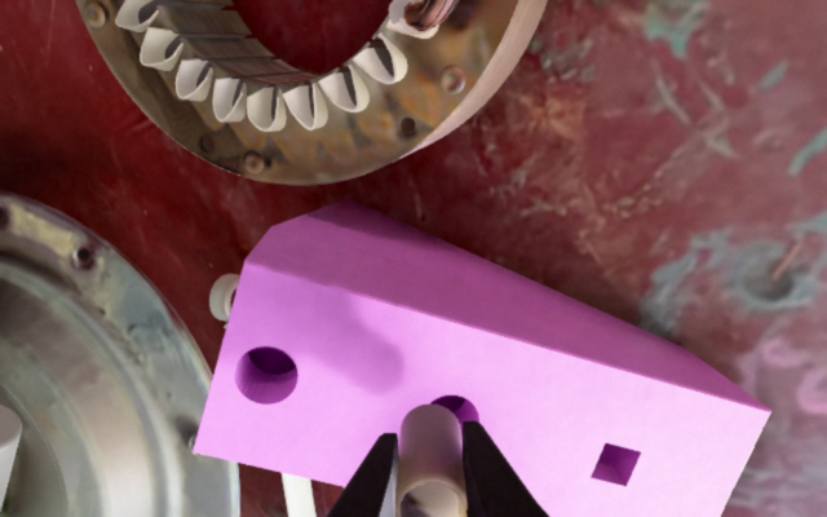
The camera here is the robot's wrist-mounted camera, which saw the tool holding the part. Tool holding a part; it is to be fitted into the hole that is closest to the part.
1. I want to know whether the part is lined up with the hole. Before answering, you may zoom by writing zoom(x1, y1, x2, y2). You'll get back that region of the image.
zoom(290, 257, 550, 517)
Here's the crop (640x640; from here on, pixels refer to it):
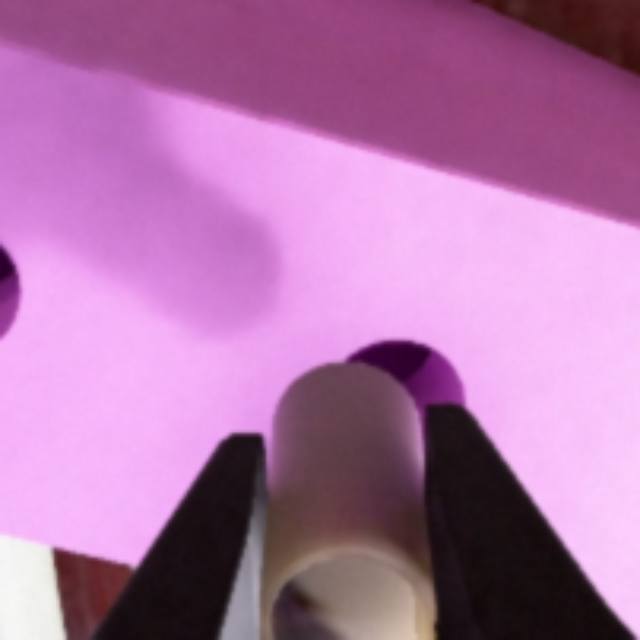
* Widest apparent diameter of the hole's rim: 146 px
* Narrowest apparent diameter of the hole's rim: 131 px
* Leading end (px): (345, 428)
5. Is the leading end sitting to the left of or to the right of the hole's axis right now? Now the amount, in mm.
Left, 4.8 mm
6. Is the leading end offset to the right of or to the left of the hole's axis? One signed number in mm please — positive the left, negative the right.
+4.8
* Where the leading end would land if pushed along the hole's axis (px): (329, 356)
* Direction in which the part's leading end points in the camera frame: [0.02, -0.23, 0.97]
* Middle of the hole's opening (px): (393, 407)
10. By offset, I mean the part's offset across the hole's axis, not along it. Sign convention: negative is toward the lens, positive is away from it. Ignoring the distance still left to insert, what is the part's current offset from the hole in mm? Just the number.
-7.1
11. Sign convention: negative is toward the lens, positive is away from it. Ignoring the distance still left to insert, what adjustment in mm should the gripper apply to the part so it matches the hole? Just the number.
7.1
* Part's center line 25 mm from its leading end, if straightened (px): (386, 610)
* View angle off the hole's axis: 30 degrees
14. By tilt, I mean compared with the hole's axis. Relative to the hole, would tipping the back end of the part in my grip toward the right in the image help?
Yes
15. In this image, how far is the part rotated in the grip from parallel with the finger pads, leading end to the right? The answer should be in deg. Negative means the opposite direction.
0
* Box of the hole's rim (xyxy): [320, 340, 465, 472]
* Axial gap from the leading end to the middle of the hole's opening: 13.4 mm
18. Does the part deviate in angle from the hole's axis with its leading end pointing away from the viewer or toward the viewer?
Away
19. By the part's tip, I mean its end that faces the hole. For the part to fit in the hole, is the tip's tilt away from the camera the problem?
Yes
